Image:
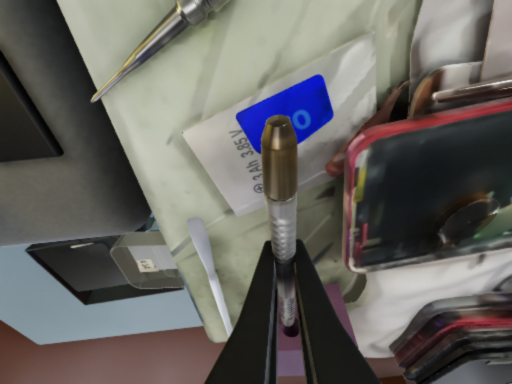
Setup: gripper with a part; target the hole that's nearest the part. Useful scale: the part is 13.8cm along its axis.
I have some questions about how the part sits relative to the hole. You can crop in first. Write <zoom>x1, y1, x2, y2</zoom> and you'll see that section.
<zoom>240, 270, 340, 370</zoom>
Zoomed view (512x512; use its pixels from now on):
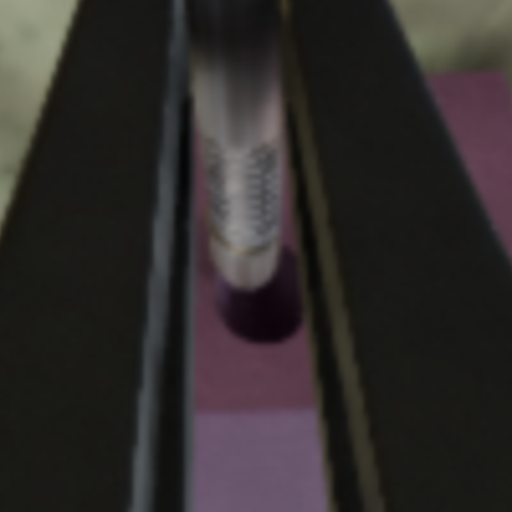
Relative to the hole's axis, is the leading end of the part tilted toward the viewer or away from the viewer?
away
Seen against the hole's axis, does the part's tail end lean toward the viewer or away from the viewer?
toward
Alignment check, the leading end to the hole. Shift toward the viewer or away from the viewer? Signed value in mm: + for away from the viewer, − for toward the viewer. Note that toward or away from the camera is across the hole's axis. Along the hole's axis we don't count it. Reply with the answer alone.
-1.8
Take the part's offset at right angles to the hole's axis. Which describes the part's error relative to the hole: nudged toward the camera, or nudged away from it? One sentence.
It's nudged away from the camera.
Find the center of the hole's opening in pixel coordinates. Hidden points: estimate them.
(262, 290)
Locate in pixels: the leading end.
(246, 263)
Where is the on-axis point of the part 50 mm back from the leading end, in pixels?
(238, 119)
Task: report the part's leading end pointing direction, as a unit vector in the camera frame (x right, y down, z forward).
[0.12, 0.67, 0.73]
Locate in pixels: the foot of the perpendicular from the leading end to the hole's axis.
(261, 278)
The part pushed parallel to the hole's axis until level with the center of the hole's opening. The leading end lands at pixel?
(247, 274)
